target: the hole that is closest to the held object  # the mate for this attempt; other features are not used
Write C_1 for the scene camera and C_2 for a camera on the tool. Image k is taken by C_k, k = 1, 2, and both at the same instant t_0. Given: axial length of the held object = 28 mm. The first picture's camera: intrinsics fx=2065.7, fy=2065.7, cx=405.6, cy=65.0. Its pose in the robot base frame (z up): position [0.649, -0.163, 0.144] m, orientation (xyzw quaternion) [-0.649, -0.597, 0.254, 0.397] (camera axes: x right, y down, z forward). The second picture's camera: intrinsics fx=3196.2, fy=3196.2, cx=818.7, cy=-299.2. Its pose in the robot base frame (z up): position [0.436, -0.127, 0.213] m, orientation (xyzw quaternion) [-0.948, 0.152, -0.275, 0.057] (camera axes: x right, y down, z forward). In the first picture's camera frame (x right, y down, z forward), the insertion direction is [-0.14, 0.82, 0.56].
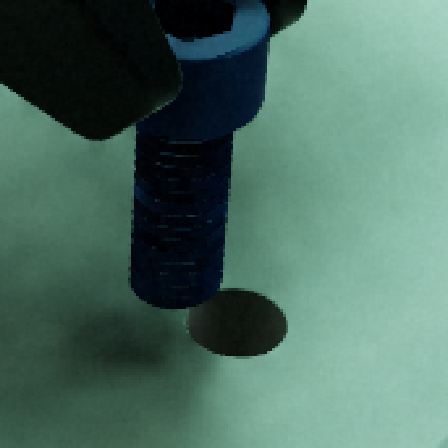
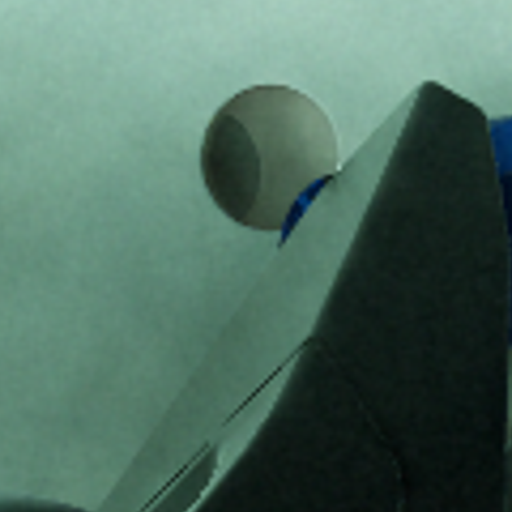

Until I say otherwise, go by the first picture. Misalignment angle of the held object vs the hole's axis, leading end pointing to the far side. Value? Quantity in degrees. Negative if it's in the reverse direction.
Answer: 1
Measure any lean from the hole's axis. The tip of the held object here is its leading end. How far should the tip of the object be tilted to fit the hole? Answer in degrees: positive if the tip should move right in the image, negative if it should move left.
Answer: -2°
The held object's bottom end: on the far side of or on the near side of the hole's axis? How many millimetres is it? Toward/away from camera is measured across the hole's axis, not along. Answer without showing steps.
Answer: near side, 1 mm
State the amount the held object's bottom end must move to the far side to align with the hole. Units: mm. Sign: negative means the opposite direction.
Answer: 1
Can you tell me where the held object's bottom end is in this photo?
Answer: (175, 281)
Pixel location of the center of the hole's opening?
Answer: (236, 321)
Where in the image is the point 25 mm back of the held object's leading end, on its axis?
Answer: (190, 48)
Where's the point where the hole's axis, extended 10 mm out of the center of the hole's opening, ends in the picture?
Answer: (248, 236)
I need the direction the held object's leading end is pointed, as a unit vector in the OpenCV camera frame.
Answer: [-0.11, 0.81, 0.57]
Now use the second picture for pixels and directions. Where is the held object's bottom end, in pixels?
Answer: (338, 240)
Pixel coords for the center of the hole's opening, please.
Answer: (272, 157)
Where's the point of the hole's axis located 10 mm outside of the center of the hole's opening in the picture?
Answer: (331, 145)
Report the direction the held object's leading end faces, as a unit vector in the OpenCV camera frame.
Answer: [-0.52, 0.16, 0.84]
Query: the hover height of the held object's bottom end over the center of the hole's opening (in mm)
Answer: 5 mm
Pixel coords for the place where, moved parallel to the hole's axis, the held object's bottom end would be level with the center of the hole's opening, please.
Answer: (307, 244)
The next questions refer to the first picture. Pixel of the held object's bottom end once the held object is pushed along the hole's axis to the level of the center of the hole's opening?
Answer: (171, 325)
